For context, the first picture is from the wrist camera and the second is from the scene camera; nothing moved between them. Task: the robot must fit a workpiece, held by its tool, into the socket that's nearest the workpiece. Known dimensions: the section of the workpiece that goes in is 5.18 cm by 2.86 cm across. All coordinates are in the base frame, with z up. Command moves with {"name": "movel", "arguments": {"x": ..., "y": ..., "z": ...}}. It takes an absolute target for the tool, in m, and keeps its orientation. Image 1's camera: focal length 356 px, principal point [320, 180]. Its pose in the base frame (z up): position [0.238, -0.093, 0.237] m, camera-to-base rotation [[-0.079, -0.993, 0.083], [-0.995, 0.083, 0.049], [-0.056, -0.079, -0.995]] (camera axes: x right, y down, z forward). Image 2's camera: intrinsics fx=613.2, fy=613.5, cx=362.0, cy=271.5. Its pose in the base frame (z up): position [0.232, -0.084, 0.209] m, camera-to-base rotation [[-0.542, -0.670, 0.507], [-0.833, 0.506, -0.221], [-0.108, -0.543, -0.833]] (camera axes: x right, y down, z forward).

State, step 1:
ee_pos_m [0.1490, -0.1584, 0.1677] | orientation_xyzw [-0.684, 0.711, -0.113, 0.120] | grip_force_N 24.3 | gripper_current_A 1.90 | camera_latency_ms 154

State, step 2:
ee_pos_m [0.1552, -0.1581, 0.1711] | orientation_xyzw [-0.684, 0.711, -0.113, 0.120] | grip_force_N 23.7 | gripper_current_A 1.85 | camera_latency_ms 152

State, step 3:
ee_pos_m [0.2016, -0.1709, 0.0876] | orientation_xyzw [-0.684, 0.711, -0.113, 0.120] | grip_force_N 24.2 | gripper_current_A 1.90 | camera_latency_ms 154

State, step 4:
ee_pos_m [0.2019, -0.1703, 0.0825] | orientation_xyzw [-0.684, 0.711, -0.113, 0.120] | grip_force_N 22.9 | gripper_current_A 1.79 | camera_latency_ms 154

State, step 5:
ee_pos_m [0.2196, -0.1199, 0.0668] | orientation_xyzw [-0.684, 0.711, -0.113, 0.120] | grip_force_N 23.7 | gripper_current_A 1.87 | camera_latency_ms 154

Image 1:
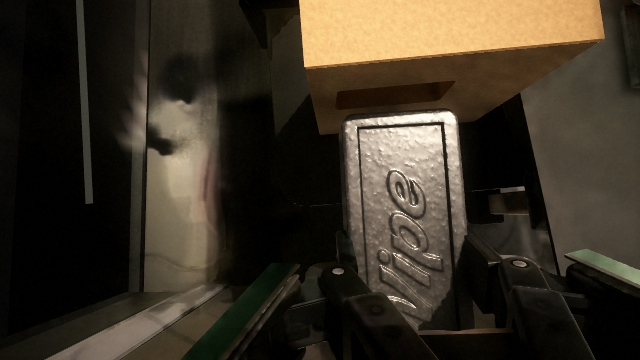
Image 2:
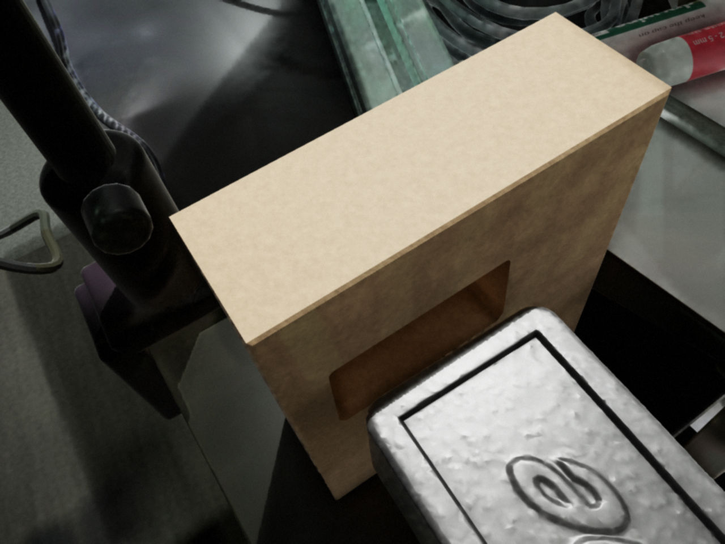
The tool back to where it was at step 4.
{"name": "movel", "arguments": {"x": 0.2019, "y": -0.1703, "z": 0.0825}}

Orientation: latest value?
[-0.684, 0.711, -0.113, 0.120]
